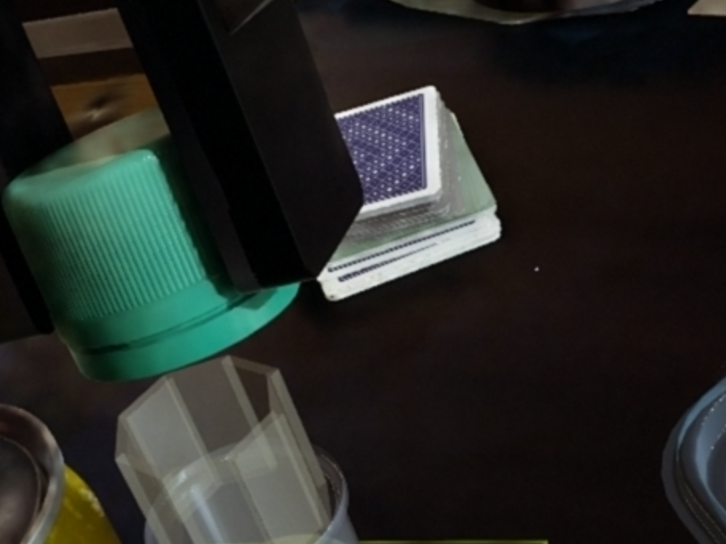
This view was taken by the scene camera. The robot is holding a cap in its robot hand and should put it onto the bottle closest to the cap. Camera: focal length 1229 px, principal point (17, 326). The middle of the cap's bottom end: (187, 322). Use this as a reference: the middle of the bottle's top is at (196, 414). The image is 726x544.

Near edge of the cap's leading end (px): (206, 358)
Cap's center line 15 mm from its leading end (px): (131, 195)
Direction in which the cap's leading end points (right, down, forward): [0.42, 0.87, 0.26]
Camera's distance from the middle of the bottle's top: 13.8 cm
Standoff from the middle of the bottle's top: 11.8 mm
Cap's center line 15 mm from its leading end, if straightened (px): (134, 205)
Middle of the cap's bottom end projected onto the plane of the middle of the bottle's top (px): (225, 406)
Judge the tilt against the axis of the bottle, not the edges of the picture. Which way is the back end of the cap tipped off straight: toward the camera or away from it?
The back end is tipped away from the camera.
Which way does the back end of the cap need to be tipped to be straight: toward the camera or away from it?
The back end needs to be tipped toward the camera.
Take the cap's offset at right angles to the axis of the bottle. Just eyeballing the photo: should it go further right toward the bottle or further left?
It should go further left.
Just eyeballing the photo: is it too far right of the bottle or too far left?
It's too far right.
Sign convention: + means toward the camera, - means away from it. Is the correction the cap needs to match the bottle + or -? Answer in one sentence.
The correction is -.
